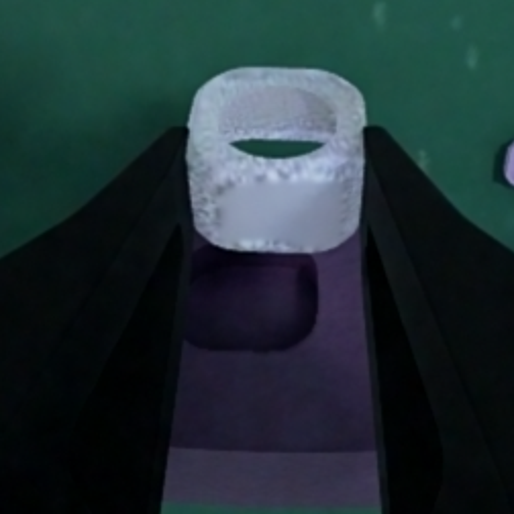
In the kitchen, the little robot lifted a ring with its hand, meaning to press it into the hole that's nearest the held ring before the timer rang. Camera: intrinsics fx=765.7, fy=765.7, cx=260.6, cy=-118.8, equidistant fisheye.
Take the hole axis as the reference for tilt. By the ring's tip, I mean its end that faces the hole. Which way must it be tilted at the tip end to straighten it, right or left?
right
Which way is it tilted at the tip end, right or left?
left
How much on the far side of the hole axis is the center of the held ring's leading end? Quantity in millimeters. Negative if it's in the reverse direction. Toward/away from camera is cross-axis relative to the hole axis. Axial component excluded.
-10.5
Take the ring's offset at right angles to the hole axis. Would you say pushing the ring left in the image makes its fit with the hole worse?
No
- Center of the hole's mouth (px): (246, 293)
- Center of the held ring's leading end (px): (277, 189)
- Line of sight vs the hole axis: 36 deg
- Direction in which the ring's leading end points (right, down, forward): [0.01, 0.92, 0.39]
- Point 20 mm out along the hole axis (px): (236, 232)
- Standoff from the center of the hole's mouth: 41.8 mm
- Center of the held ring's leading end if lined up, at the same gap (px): (224, 150)
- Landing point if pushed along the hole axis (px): (290, 329)
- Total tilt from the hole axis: 4 deg
